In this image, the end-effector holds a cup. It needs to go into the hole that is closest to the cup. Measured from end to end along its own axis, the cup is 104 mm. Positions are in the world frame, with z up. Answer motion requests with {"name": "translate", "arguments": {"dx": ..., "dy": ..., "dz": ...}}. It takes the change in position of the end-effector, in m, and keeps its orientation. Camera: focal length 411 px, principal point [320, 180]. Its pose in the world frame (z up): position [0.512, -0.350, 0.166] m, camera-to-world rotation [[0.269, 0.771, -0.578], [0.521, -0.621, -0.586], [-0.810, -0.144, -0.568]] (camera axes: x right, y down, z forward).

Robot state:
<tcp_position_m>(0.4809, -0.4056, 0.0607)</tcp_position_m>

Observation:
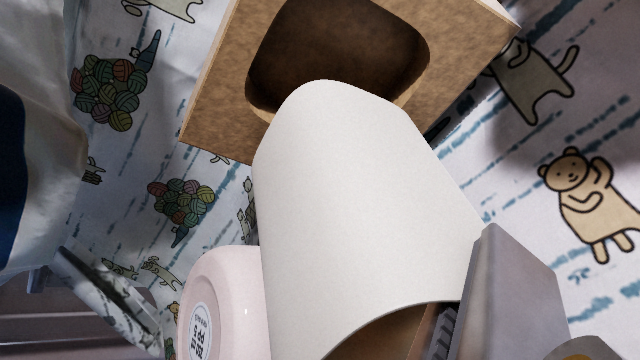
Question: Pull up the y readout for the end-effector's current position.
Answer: -0.4056

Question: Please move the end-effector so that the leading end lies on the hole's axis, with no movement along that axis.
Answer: {"name": "translate", "arguments": {"dx": -0.0037, "dy": 0.0283, "dz": 0.0144}}

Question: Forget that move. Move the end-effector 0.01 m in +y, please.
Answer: {"name": "translate", "arguments": {"dx": 0.0000, "dy": 0.0100, "dz": 0.0000}}
